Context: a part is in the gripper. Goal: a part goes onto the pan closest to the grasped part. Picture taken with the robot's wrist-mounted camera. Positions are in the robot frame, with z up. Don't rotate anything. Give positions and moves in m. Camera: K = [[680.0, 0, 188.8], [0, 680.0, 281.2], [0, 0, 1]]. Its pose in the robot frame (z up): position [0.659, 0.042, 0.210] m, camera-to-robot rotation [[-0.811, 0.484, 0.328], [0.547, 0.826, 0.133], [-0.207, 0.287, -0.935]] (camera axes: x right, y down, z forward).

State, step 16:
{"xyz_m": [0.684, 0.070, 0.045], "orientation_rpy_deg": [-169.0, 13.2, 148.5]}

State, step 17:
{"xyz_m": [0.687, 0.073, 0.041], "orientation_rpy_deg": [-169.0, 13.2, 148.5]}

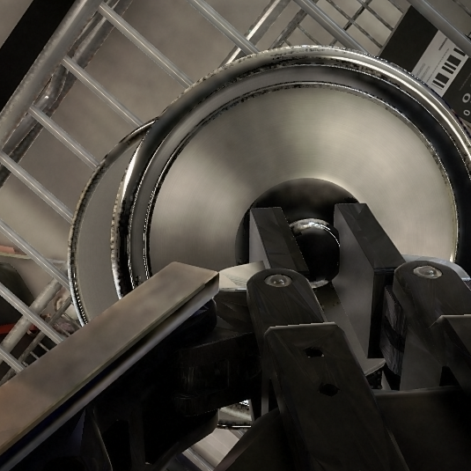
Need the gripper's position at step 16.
[0.684, 0.070, 0.045]

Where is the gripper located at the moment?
[0.687, 0.073, 0.041]

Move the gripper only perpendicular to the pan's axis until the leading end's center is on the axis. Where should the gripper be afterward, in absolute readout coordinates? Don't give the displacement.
[0.712, 0.072, 0.041]
